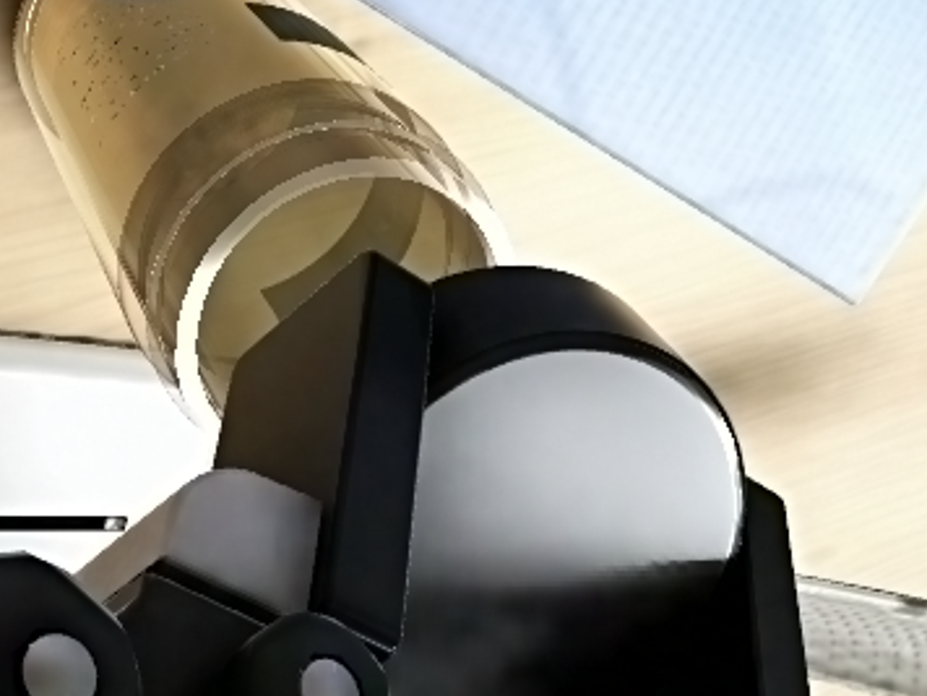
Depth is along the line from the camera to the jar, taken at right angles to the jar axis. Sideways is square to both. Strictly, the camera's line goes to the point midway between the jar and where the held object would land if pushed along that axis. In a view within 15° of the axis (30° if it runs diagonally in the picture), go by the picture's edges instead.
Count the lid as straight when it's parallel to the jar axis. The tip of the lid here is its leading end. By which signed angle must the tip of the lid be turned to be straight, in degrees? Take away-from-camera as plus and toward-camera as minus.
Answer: -4.5°
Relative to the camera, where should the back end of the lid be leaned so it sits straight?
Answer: Away from the camera
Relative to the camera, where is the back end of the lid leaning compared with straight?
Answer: Toward the camera
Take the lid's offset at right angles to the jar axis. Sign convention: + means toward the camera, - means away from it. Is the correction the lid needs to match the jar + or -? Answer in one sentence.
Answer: The correction is +.
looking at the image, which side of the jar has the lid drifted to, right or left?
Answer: right
